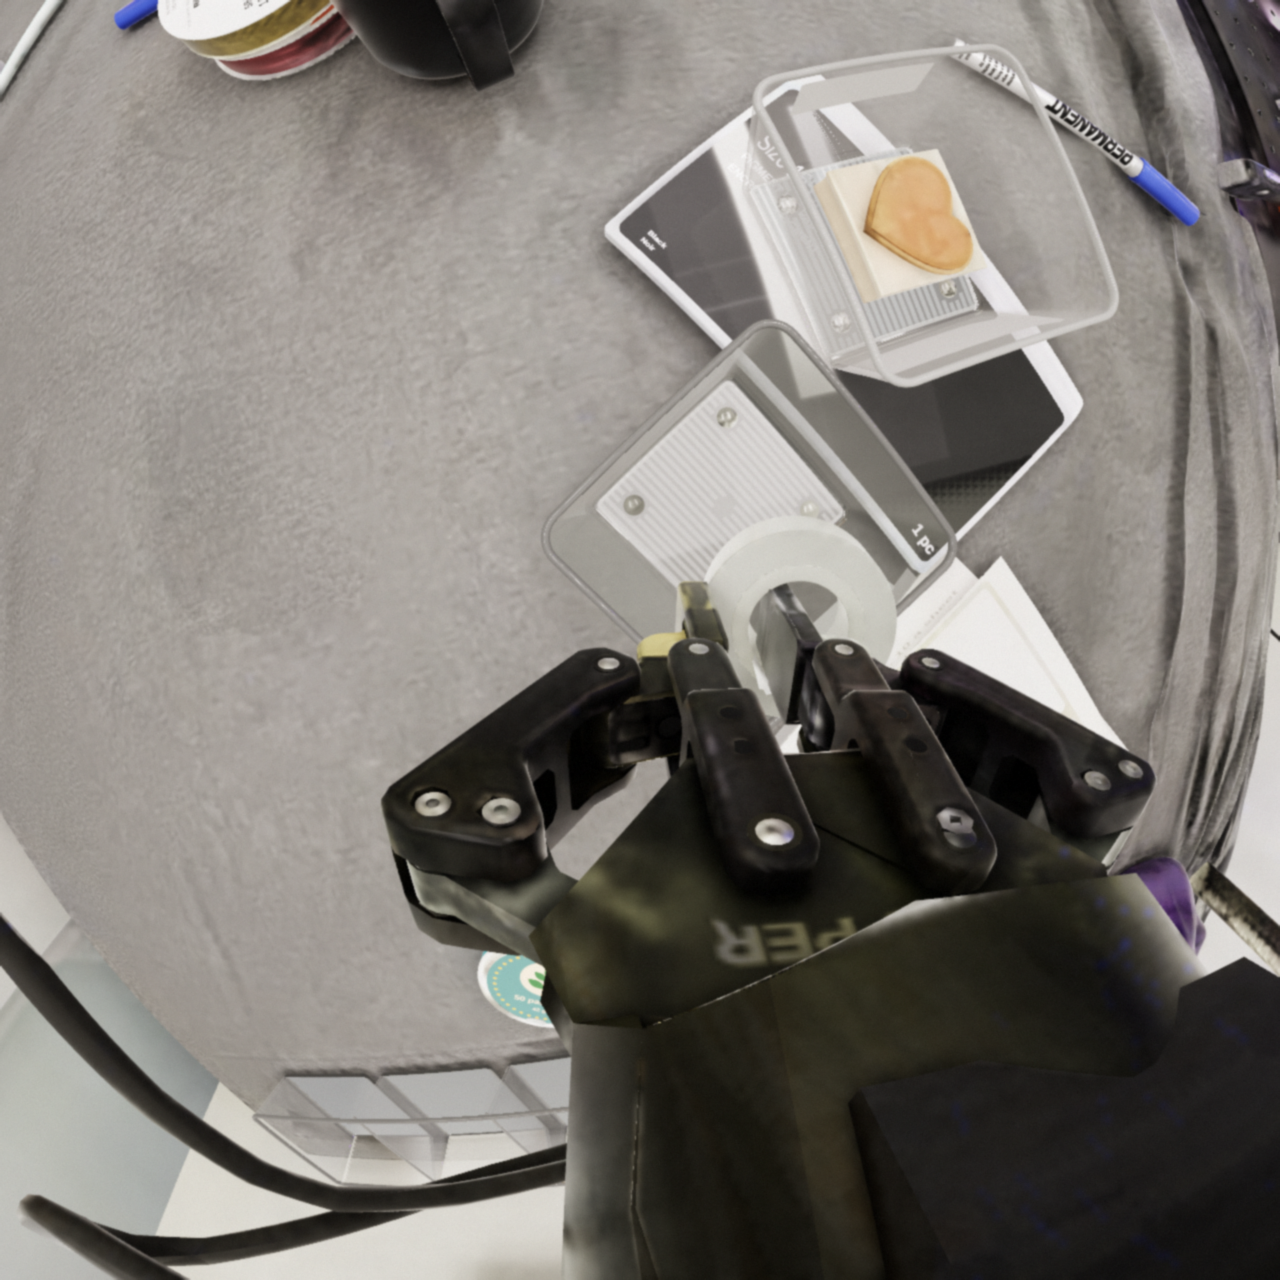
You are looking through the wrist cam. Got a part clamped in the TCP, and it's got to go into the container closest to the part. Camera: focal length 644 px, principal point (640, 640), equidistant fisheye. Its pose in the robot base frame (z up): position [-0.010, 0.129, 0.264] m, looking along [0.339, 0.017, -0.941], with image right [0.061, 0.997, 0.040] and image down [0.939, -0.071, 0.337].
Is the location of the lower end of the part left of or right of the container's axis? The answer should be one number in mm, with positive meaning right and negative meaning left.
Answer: 7

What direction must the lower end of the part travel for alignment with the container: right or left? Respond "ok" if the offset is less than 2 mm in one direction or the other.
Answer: Left

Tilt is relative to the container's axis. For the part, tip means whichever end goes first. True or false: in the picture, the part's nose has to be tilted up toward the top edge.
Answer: False

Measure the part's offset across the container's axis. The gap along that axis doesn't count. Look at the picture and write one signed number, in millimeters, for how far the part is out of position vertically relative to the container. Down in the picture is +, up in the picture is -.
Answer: +17 mm

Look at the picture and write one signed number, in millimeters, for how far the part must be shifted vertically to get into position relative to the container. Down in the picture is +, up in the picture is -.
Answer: -17 mm

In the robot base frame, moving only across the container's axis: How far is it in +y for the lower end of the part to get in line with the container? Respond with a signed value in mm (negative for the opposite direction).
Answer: -6

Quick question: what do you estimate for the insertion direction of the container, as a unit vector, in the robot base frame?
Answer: [0.00, 0.00, -1.00]

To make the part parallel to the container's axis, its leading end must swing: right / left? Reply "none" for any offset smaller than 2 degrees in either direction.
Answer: Left

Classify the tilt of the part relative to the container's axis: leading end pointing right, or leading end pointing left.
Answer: Right

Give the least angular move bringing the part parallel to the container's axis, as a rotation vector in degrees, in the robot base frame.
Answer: [-10, -2, 0]

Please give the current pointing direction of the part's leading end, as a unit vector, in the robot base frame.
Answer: [-0.04, 0.17, -0.98]
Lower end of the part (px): (792, 606)
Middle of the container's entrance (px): (764, 541)
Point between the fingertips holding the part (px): (731, 616)
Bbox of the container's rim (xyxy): [536, 314, 961, 742]
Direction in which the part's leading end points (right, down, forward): [0.13, -0.38, 0.91]
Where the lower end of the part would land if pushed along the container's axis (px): (783, 596)
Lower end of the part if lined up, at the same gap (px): (773, 548)
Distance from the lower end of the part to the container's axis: 18 mm
